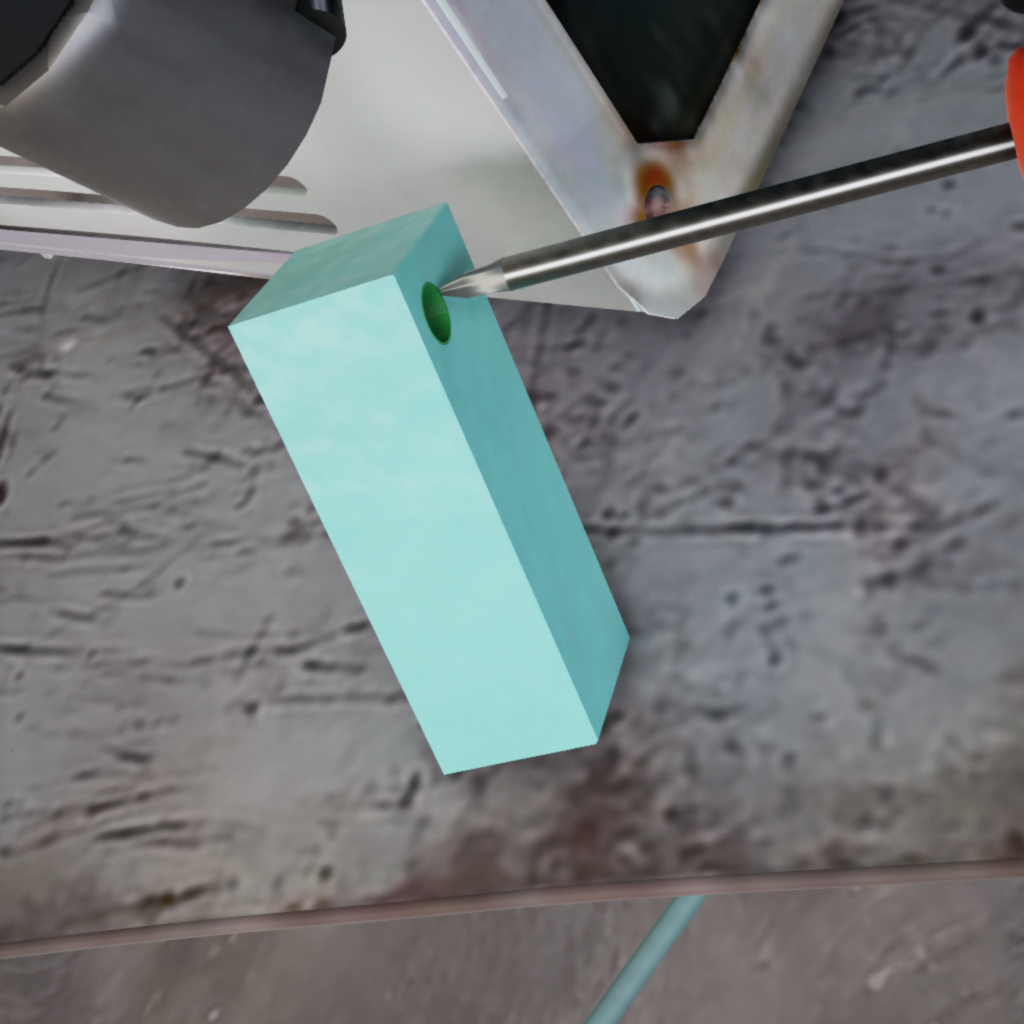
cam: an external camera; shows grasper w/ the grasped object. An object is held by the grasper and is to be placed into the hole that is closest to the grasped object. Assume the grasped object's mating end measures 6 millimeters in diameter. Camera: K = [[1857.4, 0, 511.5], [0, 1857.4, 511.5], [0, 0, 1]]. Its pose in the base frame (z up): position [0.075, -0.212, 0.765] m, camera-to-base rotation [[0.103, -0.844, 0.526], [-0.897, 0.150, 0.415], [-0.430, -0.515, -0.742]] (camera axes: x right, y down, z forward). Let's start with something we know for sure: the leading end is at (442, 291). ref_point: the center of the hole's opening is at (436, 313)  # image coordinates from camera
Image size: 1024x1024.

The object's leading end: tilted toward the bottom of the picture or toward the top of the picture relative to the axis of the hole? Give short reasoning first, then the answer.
Leading end at (442, 291)
50 mm back along its center line: (725, 216)
If it were straight, that would be at (717, 206)
The difference has a component of 11.7 px toward the bottom of the picture
At about 6.18 px/mm, that's 11.7 / 6.18 = 1.9 mm
Its rear end leans asin(1.9 / 50) = 2° that way, so its leading end points toward the top of the picture
So: up

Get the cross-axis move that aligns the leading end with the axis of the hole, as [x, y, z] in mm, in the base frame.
[-4.2, -0.4, -0.4]

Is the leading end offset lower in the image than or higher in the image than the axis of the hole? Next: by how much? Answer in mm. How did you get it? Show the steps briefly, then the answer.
Leading end at (442, 291), hole at (436, 313)
Gap along the axis ≈ 1.1 mm
Pushed straight in, it lands at (436, 293)
Its miss has a component of 19.3 px toward the top of the picture
Scale that way ≈ 5.89 px/mm
Offset = 19.3 / 5.89 = 3.3 mm
So: 3.3 mm higher

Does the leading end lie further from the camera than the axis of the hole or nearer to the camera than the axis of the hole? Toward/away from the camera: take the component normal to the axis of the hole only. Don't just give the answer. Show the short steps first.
Leading end at (442, 291), hole at (436, 313)
Gap along the axis ≈ 1.1 mm
Pushed straight in, it lands at (436, 293)
Its miss has a component of 5.7 px further from the camera
Scale that way ≈ 2.17 px/mm
Offset = 5.7 / 2.17 = 2.6 mm
So: further

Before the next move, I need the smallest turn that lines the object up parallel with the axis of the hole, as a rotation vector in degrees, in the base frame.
[-6, -1, -3]

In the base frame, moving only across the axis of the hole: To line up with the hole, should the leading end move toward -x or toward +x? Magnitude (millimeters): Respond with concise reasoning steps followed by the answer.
Move toward the bottom of the picture ≈ 3.3 mm, along [-0.71, -0.07, -0.70]
Move further from the camera ≈ -2.6 mm, along [0.70, 0.07, -0.71]
x: 3.3 × -0.71 + -2.6 × 0.7 = -4.2 mm
So: 4.2 mm -x

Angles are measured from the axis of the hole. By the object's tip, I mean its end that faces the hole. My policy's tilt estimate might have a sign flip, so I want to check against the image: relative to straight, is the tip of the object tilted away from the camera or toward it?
The tip is tilted toward the camera.
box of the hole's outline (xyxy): [422, 284, 450, 341]
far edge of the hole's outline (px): (446, 310)
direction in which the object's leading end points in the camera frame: [-0.94, 0.22, 0.26]
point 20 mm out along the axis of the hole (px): (543, 280)
